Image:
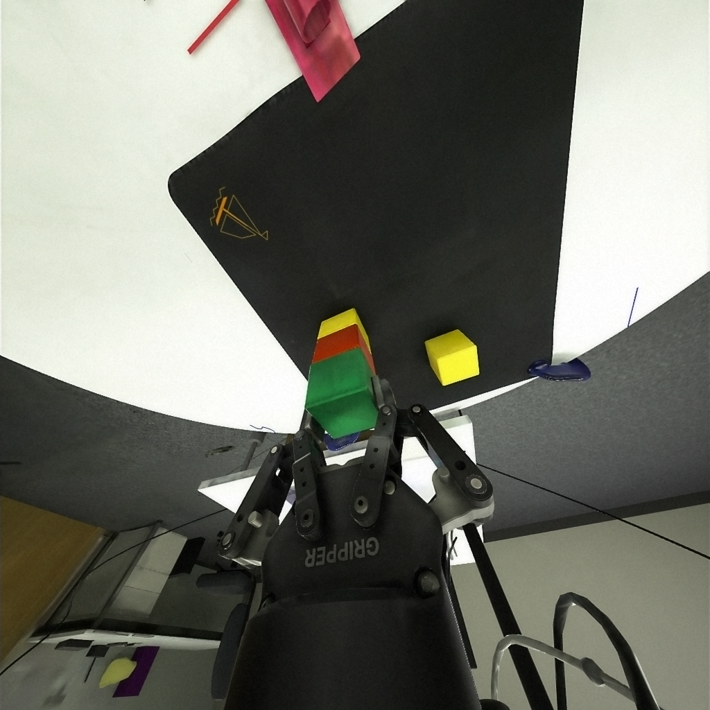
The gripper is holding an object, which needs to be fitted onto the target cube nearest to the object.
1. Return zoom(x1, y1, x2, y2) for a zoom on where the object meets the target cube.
zoom(290, 320, 400, 430)
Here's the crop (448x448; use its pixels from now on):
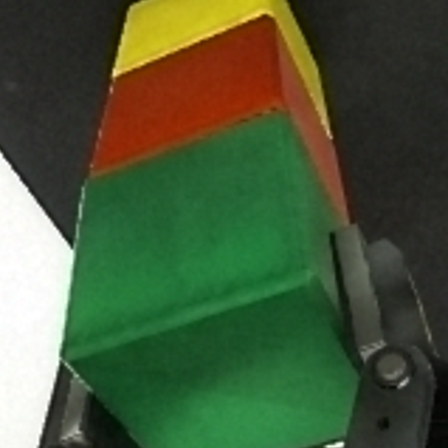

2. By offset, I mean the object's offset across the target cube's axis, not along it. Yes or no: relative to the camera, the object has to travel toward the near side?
No

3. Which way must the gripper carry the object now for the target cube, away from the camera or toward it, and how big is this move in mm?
Away from the camera, 2.9 mm.

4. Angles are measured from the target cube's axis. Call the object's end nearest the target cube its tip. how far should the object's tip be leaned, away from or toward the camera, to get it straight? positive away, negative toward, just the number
+6°

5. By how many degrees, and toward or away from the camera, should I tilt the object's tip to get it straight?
6 degrees, away from the camera.
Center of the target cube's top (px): (225, 216)
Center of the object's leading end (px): (225, 215)
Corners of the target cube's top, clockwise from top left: (87, 176), (279, 100), (353, 254), (179, 315)
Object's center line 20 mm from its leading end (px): (228, 278)
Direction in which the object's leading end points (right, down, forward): [-0.07, -0.61, 0.79]
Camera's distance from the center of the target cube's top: 20.3 cm
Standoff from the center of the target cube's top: 3.1 mm
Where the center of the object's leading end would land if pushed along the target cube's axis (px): (225, 207)
